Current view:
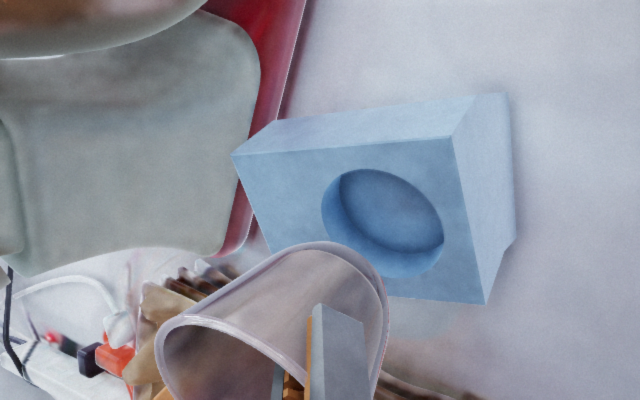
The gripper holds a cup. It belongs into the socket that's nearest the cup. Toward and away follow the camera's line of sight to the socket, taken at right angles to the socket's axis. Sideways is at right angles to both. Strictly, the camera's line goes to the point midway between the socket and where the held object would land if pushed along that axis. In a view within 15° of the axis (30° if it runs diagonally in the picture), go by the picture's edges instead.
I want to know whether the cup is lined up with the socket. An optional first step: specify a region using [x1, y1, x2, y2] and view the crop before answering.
[190, 60, 530, 400]
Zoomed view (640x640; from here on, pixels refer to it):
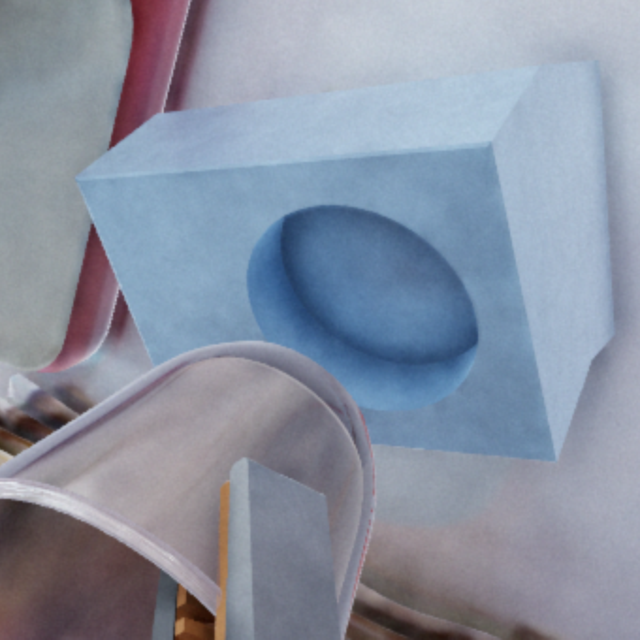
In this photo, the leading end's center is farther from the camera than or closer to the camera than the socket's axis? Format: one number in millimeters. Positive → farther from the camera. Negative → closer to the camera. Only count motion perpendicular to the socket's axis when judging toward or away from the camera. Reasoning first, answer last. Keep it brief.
Leading end at (282, 418), socket at (356, 313)
Gap along the axis ≈ 33.2 mm
Pushed straight in, it lands at (345, 326)
Its miss has a component of 16.8 px farther from the camera
Scale that way ≈ 3.23 px/mm
Offset = 16.8 / 3.23 = 5.2 mm
=> 5.2
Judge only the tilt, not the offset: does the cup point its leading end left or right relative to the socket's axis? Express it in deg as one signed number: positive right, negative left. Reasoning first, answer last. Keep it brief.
Leading end at (282, 418)
50 mm back along its center line: (147, 604)
If it were straight, that would be at (153, 608)
The difference has a component of 7.2 px left
At about 6.03 px/mm, that's 7.2 / 6.03 = 1.2 mm
Its back end leans asin(1.2 / 50) = 1° that way, so its leading end points right
=> 1
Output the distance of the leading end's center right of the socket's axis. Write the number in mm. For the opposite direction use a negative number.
-0.4
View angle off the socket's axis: 42 degrees
